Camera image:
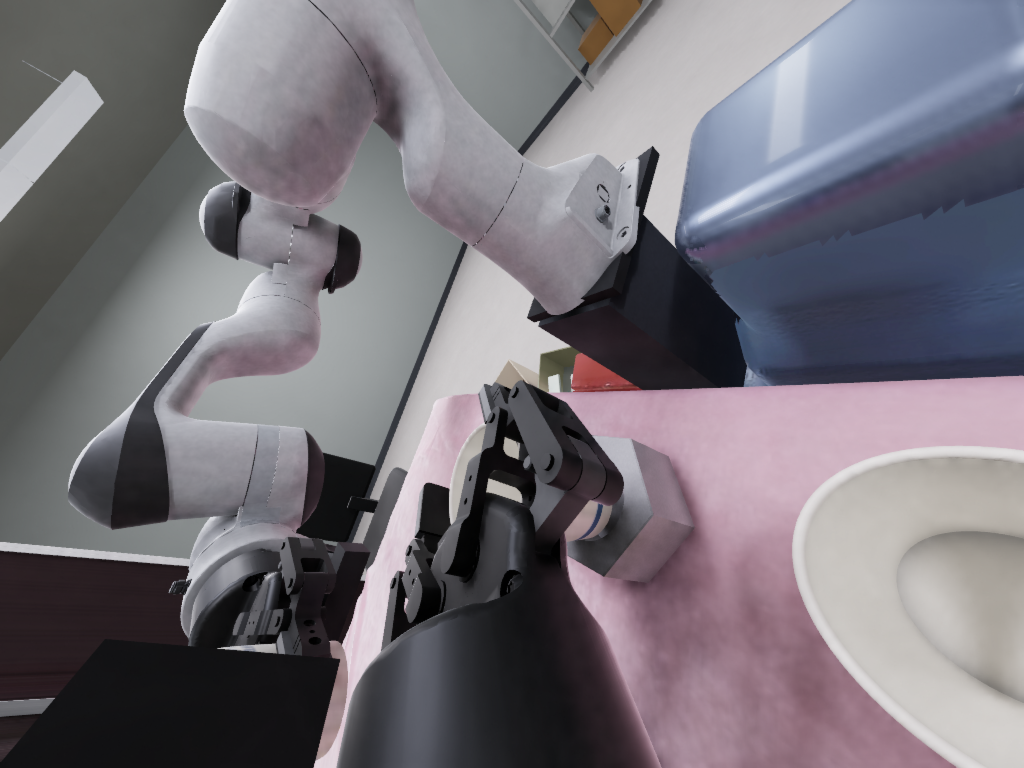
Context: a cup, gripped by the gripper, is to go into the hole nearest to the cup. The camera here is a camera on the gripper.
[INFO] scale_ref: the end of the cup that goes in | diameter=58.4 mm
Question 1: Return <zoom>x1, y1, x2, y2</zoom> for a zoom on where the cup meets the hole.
<zoom>440, 360, 670, 590</zoom>
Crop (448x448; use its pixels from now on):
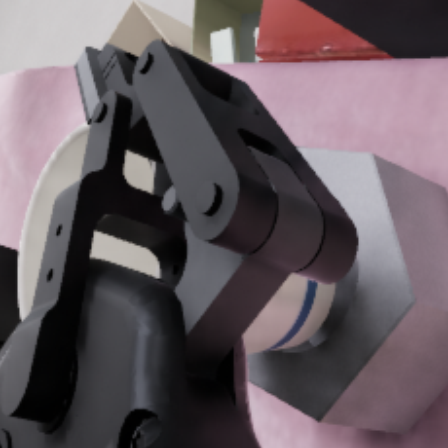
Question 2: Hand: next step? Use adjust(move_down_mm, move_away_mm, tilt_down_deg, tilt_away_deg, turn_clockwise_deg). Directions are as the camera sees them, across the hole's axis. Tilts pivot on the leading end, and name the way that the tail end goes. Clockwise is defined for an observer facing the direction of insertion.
adjust(-3.5, -0.3, -6, 5, 0)
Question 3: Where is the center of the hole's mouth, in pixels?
(290, 262)
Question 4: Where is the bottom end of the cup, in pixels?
(274, 268)
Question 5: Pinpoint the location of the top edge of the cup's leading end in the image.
(286, 195)
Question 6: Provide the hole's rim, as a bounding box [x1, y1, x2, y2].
[233, 183, 359, 352]
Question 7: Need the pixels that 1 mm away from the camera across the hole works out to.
2.1
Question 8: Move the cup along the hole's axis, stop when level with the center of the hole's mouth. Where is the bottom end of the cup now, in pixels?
(287, 272)
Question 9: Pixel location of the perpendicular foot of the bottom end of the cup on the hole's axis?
(277, 258)
